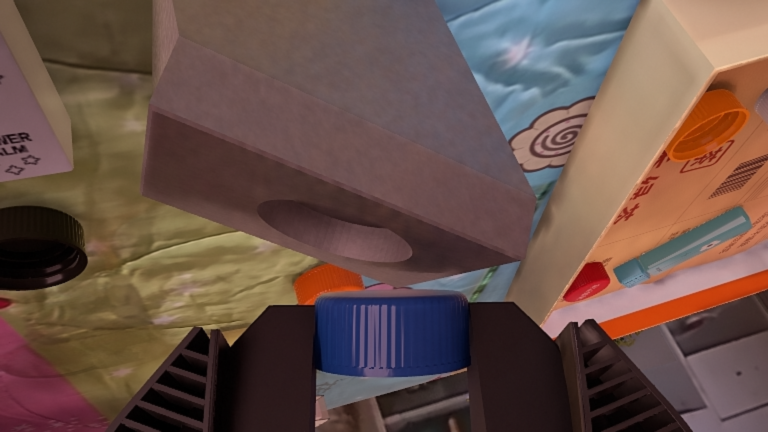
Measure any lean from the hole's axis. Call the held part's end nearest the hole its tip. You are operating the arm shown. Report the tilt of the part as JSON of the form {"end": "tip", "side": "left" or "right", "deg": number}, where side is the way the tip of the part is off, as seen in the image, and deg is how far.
{"end": "tip", "side": "left", "deg": 17}
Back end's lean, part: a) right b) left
a
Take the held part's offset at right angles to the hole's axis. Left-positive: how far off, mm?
-14.6 mm
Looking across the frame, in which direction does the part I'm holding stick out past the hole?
To the right.
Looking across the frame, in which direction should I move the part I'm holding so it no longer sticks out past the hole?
To the left.
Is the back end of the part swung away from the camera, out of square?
Yes
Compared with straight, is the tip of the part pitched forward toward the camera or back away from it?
The tip is pitched forward toward the camera.
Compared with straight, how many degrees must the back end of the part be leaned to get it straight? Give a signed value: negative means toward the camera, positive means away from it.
-14°
